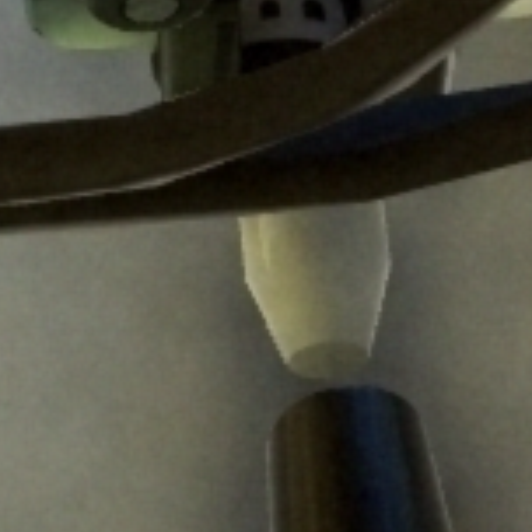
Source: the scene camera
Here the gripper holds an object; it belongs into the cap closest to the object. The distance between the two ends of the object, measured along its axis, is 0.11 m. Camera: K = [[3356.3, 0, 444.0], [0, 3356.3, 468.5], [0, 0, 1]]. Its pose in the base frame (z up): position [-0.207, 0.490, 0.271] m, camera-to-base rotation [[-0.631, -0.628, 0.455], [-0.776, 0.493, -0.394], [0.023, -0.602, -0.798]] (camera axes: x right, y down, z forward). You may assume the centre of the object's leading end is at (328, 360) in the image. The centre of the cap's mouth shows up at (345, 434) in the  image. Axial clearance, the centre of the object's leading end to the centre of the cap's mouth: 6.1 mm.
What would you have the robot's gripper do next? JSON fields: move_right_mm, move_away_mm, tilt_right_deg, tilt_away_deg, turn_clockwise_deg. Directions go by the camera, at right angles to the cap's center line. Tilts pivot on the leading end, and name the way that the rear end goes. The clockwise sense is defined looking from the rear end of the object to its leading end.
{"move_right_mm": 0.6, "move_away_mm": 4.2, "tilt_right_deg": -1, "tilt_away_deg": 12, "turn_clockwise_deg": 0}
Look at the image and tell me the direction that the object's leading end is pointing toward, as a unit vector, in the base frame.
[-0.83, 0.52, -0.21]
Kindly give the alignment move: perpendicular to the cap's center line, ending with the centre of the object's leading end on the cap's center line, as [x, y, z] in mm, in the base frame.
[-0.5, -0.8, -4.1]
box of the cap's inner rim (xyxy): [271, 387, 419, 480]
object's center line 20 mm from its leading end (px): (308, 183)
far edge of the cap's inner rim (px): (351, 479)
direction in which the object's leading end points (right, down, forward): [0.12, 0.90, -0.42]
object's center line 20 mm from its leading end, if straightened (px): (306, 208)
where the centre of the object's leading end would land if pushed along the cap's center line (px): (335, 409)
